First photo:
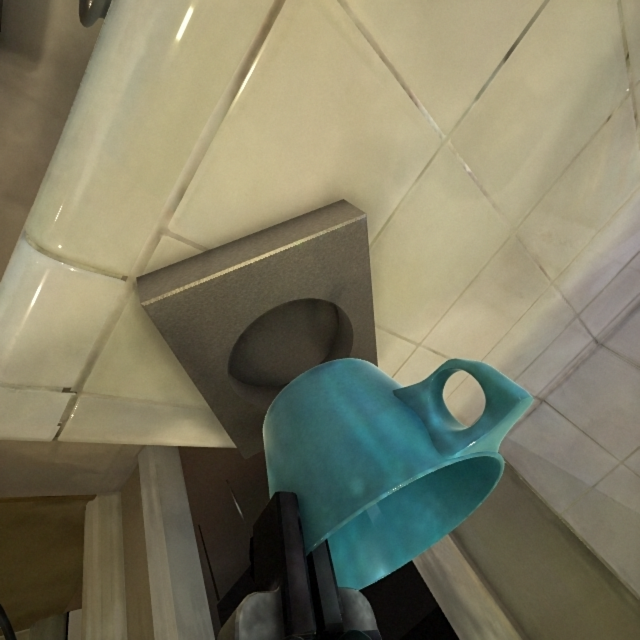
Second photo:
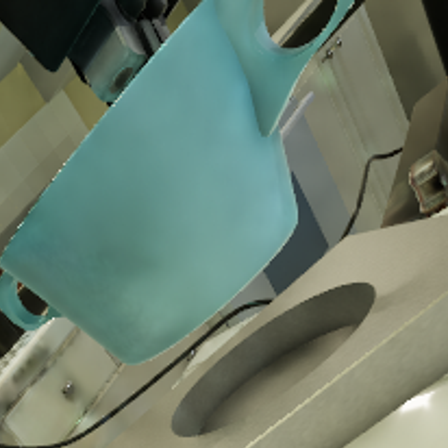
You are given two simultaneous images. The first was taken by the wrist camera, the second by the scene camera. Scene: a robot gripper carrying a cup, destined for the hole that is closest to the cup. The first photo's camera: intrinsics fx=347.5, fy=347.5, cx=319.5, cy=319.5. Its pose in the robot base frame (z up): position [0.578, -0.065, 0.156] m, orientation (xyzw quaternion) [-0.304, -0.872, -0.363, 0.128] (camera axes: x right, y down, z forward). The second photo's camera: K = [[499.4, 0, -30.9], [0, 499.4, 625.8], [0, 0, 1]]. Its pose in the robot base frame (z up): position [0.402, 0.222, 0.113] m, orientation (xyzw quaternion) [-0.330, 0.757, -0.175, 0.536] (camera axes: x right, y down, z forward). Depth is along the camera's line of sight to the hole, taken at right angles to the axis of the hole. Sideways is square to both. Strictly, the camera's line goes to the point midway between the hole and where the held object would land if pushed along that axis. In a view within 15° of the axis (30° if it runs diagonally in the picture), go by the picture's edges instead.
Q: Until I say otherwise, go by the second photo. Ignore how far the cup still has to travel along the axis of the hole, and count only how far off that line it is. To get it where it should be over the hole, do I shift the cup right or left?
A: right
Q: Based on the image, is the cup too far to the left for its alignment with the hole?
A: Yes
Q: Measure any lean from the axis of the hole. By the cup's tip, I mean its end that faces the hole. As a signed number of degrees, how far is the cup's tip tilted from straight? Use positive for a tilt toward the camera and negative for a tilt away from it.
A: +2°
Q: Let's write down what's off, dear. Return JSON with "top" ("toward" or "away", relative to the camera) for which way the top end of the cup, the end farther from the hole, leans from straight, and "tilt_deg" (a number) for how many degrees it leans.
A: {"top": "away", "tilt_deg": 2}
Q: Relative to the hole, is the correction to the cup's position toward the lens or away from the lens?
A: Away from the lens
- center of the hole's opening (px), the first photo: (296, 357)
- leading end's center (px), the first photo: (326, 407)
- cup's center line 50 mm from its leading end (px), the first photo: (380, 499)
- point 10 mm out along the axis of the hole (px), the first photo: (303, 368)
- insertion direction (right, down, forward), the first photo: [-0.44, -0.56, 0.70]
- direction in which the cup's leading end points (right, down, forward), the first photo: [-0.42, -0.56, 0.71]
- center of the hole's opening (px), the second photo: (259, 364)
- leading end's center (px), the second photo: (204, 299)
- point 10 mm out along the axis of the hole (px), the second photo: (247, 343)
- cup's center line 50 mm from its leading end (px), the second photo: (129, 177)
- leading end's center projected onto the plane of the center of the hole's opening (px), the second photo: (249, 373)
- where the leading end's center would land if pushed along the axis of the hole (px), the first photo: (298, 362)
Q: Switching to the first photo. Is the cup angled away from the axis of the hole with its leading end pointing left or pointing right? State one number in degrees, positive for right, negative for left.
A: 1
